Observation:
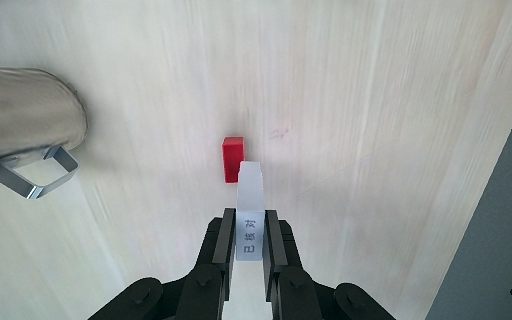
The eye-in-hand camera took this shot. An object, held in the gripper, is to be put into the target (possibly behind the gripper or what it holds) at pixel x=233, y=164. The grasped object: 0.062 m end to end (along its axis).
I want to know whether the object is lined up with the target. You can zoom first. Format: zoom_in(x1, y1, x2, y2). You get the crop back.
zoom_in(180, 90, 350, 260)
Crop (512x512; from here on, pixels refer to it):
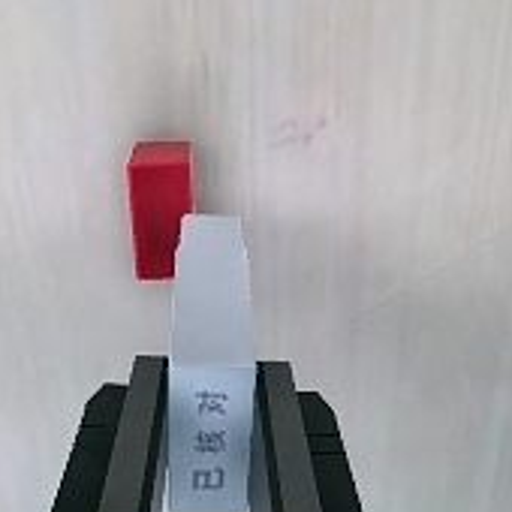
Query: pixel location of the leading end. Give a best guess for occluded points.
[209, 273]
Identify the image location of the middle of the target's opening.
[162, 223]
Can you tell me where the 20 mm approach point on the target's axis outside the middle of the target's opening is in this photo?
[157, 254]
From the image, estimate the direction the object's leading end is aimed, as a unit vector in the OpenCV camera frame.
[-0.03, -0.39, 0.92]
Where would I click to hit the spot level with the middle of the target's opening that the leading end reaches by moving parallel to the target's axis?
[208, 249]
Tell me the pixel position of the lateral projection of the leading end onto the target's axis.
[158, 246]
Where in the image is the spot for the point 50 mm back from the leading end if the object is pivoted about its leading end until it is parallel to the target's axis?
[212, 398]
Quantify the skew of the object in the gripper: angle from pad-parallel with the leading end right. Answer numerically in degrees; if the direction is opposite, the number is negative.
-1
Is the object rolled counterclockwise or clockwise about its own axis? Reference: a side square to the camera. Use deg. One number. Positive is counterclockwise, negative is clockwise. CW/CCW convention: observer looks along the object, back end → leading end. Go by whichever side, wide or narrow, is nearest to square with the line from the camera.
-2
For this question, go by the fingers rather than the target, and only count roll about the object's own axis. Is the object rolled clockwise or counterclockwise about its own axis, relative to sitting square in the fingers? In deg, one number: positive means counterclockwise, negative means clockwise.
2
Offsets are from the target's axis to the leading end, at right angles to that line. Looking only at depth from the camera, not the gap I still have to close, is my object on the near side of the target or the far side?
It's on the far side.
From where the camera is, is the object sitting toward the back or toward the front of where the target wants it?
back
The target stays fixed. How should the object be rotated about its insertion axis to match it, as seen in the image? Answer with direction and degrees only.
counterclockwise 3 degrees
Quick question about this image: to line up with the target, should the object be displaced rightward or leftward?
It should be displaced leftward.
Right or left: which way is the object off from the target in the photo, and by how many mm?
Right, 14.0 mm
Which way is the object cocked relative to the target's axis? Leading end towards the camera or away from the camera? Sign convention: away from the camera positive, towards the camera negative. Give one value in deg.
0
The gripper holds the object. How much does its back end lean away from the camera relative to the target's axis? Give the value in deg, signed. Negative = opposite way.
0
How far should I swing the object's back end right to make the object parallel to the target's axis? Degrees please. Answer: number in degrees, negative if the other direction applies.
1
